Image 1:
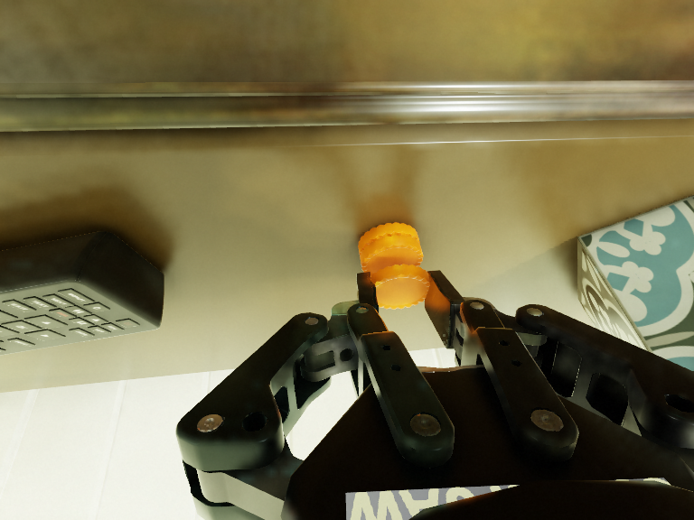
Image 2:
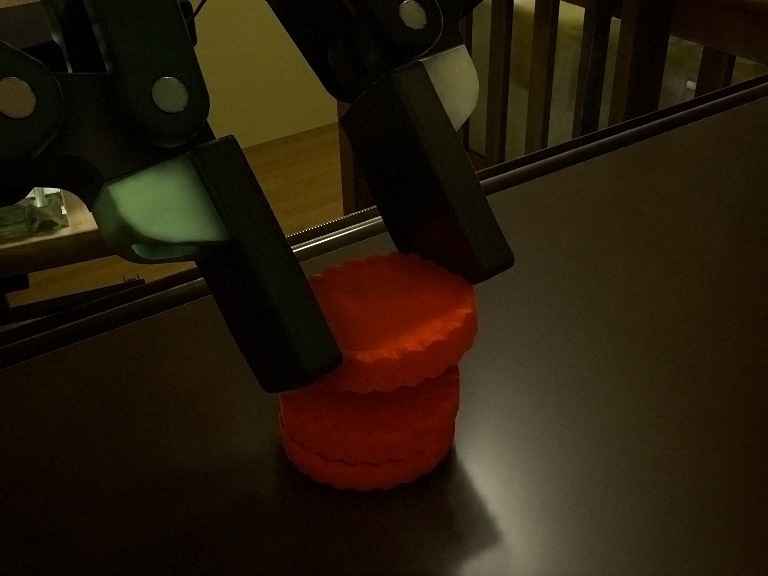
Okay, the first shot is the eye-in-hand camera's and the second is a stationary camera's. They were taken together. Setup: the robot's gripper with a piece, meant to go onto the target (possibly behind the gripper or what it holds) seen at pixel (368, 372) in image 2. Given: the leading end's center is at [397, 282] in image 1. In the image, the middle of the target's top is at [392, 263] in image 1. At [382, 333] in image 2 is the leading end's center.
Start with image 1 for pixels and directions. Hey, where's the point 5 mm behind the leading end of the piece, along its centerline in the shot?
[399, 290]
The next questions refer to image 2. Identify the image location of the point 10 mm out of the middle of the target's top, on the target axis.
[366, 325]
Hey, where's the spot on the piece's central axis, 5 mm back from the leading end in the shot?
[378, 309]
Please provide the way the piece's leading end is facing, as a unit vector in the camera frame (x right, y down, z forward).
[0.14, 0.84, 0.52]
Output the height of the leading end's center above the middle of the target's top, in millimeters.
10 mm
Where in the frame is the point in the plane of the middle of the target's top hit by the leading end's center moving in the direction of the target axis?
[384, 378]
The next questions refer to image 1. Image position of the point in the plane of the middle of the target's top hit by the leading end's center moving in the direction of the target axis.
[394, 266]
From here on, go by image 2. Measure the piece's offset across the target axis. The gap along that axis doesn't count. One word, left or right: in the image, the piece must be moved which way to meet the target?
left
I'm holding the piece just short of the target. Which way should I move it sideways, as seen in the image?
Left.
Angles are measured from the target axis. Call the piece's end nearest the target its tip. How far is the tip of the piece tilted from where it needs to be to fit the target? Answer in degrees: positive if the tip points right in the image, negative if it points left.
+6°
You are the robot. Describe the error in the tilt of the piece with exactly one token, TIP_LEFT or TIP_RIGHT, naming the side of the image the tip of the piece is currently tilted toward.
TIP_RIGHT
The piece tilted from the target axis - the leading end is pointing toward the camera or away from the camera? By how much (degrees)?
Toward, 1°
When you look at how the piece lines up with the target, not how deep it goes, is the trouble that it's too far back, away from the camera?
No
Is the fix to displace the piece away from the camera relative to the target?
Yes
